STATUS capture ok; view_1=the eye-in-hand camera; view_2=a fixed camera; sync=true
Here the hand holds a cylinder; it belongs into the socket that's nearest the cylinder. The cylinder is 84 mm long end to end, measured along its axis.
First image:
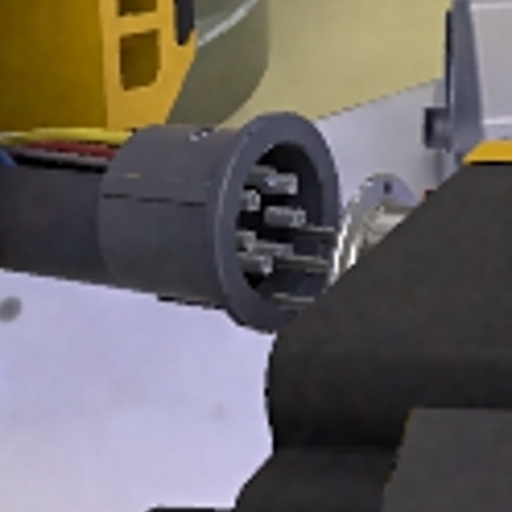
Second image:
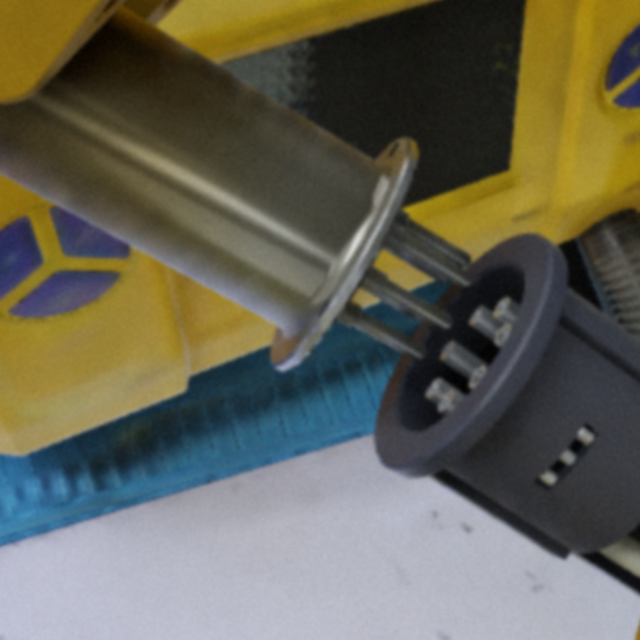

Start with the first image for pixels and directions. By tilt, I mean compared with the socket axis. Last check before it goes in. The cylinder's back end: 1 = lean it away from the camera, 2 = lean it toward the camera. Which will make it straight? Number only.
2
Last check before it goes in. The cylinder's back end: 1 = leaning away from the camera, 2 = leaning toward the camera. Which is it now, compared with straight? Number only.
1
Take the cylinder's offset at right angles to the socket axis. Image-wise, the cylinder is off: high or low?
Low
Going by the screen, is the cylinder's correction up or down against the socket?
The correction is up on the screen.
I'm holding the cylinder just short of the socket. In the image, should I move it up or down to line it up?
up
